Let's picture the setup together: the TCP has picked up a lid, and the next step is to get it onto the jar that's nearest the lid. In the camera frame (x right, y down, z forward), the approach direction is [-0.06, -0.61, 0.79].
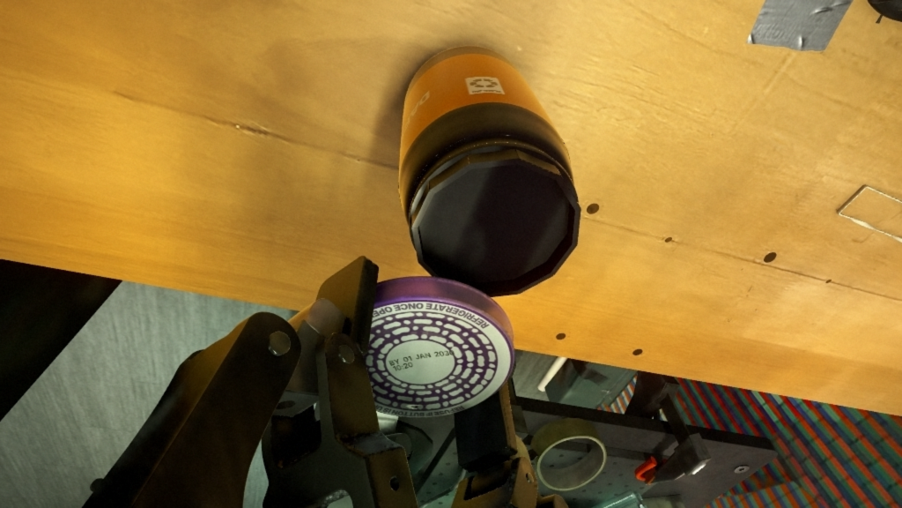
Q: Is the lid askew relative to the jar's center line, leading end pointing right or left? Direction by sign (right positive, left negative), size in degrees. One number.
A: 1.0
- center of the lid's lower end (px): (420, 344)

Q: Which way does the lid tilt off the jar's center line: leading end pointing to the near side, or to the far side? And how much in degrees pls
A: 0.7° to the near side

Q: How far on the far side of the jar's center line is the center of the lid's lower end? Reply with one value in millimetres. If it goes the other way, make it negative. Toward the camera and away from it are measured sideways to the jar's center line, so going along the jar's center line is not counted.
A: 31

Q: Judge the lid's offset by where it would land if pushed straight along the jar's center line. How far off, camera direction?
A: 31 mm too far from the camera.
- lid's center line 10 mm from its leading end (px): (420, 367)
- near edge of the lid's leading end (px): (406, 275)
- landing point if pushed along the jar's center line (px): (420, 307)
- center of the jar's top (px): (496, 236)
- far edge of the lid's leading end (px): (431, 397)
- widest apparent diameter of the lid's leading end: 187 px
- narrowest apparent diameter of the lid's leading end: 123 px

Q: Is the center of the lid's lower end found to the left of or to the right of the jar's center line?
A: left

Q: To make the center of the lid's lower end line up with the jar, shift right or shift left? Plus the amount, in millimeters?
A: 31 mm right
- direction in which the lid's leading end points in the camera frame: [-0.04, -0.62, 0.78]
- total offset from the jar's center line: 44 mm
